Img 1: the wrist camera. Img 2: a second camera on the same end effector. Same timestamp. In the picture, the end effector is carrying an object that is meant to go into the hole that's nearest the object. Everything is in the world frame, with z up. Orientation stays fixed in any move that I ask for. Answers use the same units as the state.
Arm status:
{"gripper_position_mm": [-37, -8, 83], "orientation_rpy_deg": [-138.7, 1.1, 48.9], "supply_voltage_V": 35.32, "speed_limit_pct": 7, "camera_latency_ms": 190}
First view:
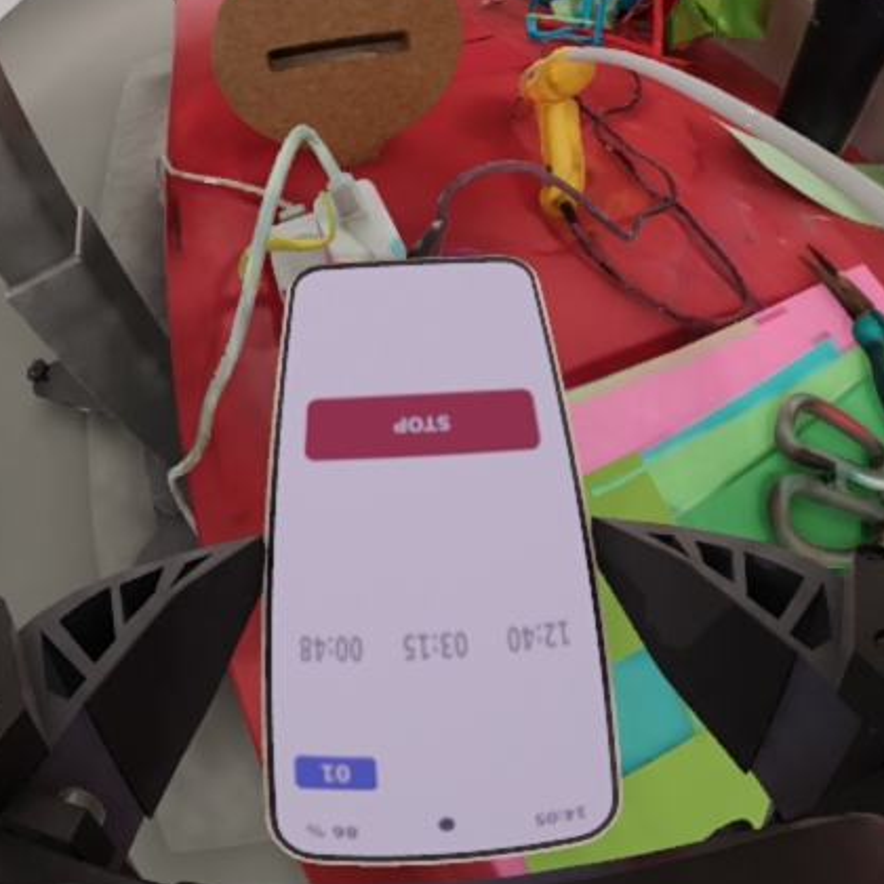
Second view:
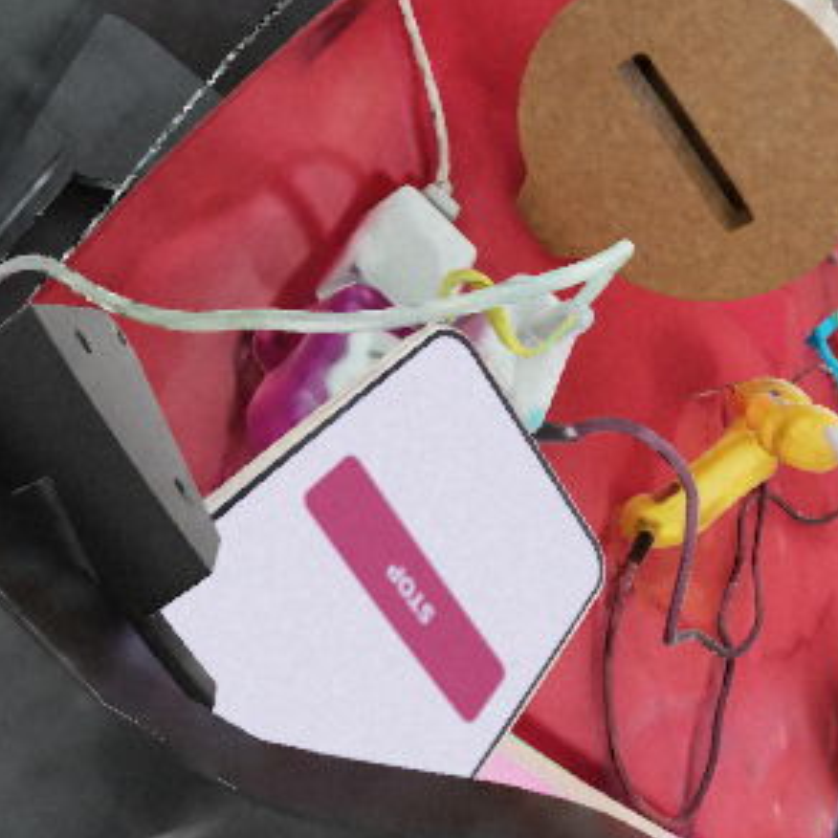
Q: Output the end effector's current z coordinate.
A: 83 mm

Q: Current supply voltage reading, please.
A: 35.32 V
